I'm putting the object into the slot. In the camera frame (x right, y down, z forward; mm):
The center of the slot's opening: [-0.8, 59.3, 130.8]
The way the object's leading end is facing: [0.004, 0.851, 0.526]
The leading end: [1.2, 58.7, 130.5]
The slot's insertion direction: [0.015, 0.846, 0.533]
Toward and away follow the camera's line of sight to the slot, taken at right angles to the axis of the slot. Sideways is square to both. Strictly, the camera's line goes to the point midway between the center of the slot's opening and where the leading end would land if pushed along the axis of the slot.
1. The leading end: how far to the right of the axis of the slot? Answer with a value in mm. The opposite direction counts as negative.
2
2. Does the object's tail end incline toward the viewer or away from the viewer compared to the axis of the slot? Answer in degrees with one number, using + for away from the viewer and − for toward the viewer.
0
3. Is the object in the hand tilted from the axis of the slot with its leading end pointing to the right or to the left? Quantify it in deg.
left, 1 degree
